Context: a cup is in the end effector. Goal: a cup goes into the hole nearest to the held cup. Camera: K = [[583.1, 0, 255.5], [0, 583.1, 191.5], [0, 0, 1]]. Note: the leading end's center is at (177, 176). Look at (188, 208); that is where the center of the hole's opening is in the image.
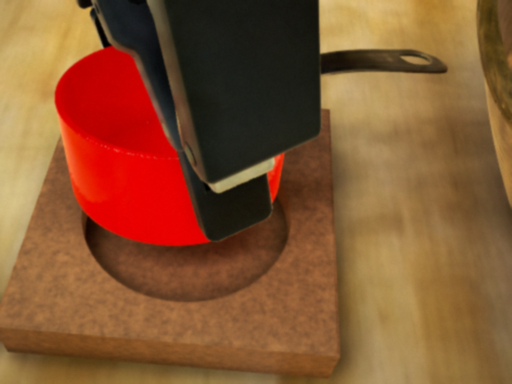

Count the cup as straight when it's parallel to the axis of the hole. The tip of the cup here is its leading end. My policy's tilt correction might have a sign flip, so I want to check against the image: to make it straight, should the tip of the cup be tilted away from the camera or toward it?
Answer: The tip should be tilted away from the camera.
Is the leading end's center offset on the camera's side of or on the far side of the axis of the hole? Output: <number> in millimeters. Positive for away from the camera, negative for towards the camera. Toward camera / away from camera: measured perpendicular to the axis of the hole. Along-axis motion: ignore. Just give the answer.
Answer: 6.9
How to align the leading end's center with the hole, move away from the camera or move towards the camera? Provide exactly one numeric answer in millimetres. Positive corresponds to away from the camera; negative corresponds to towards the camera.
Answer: -6.9
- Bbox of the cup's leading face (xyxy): [74, 121, 277, 248]
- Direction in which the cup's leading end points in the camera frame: [-0.08, 0.76, 0.64]
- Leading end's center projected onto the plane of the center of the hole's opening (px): (178, 193)
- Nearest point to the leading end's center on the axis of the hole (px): (188, 192)
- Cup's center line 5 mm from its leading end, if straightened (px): (177, 167)
